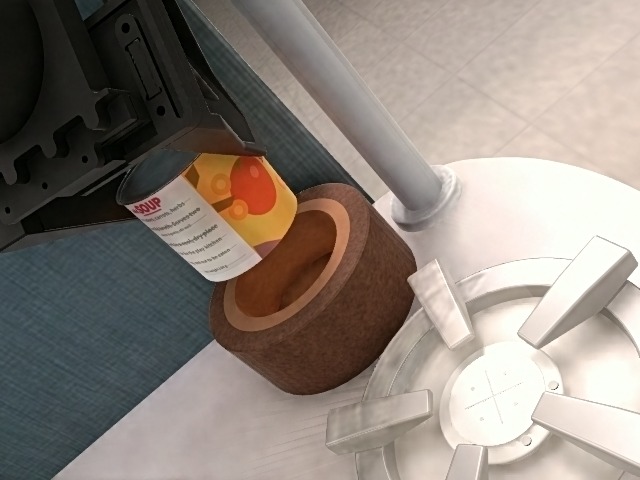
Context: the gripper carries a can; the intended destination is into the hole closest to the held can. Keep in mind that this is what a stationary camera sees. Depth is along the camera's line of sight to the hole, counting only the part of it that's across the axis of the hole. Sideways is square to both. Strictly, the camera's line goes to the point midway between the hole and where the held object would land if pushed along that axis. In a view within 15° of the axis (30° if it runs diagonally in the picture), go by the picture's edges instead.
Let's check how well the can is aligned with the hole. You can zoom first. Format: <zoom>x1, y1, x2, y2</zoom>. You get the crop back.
<zoom>150, 110, 410, 370</zoom>
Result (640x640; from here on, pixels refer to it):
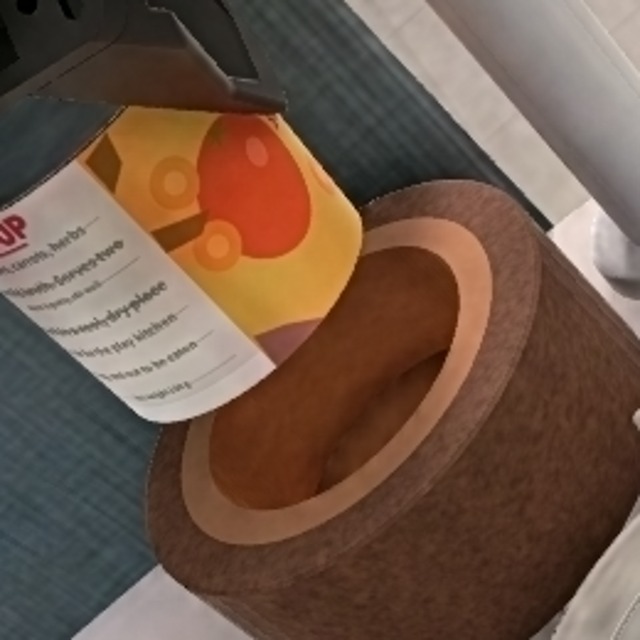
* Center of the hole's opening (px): [329, 372]
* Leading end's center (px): [242, 305]
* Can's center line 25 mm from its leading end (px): [159, 218]
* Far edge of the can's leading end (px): [198, 265]
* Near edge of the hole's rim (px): [397, 433]
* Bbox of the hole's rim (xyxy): [208, 246, 458, 510]
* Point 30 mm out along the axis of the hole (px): [231, 283]
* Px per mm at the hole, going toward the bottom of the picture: 4.9
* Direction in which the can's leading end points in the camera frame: [0.57, 0.65, 0.50]
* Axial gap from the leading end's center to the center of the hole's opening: 23.7 mm
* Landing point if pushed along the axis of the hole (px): [318, 374]
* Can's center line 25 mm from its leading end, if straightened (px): [154, 226]
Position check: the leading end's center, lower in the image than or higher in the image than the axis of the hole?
Lower
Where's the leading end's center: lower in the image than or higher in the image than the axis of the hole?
Lower
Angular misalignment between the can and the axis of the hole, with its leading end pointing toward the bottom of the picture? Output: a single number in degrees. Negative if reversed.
4
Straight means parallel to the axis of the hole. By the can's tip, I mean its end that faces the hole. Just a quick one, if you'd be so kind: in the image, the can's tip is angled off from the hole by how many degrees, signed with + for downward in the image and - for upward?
+4°
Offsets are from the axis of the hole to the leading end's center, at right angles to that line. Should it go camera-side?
Yes.
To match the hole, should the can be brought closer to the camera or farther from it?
Closer
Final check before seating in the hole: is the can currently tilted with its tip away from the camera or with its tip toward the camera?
It is tilted with its tip 2° toward the camera.
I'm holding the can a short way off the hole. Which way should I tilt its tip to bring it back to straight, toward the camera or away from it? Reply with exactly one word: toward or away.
away
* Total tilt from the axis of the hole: 4 deg
